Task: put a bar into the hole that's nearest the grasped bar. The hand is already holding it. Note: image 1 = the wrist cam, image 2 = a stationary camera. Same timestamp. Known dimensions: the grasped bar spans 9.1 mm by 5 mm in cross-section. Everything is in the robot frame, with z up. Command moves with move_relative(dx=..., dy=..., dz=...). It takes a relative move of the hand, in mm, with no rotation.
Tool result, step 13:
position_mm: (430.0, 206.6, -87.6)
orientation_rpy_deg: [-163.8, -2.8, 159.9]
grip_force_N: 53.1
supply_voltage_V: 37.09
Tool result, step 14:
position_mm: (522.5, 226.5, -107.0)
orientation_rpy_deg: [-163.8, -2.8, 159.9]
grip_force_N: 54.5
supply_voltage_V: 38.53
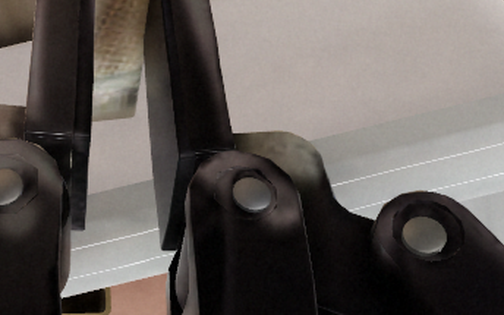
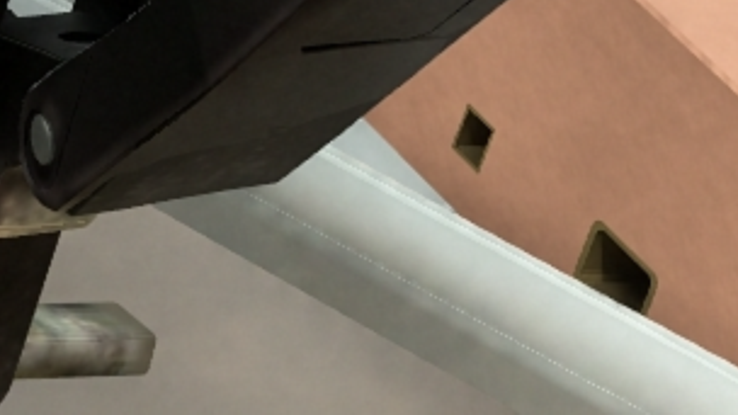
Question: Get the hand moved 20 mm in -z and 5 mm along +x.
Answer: move_relative(dx=5.0, dy=0.0, dz=-20.0)

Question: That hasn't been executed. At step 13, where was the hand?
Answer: (430.0, 206.6, -87.6)

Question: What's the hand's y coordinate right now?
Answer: 226.5
